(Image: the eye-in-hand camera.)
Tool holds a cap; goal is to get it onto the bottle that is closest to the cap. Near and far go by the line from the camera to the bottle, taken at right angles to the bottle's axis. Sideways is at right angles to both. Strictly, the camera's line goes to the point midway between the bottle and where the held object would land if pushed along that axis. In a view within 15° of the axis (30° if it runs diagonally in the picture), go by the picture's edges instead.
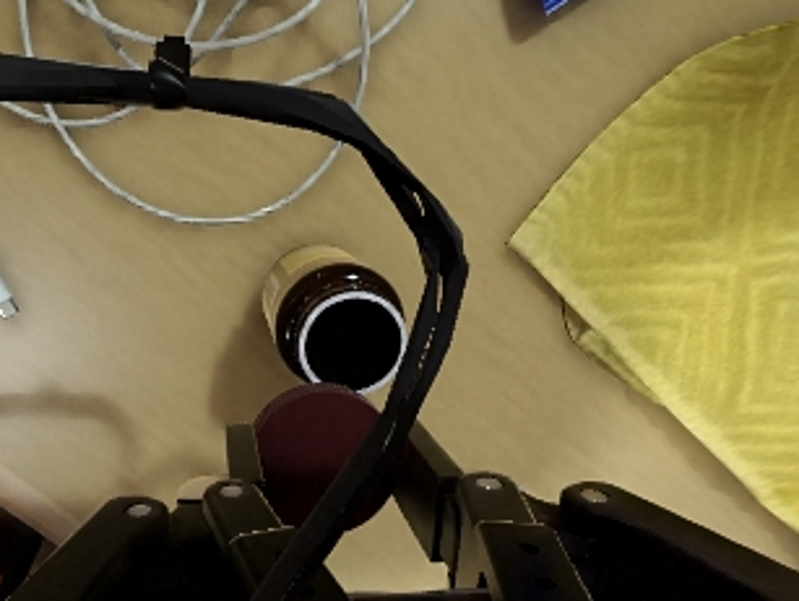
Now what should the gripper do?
Tilt the cap's back end 4° left and 6° farther from the camera, pivoting on its leading end. Move the cap 24.3 mm right and 11.2 mm closer to the camera. Then slide it straight on.
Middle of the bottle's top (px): (353, 346)
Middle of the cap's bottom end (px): (318, 453)
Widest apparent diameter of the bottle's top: 111 px
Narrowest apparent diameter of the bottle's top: 102 px
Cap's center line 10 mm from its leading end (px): (325, 466)
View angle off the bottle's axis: 20°
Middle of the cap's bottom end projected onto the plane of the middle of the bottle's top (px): (301, 408)
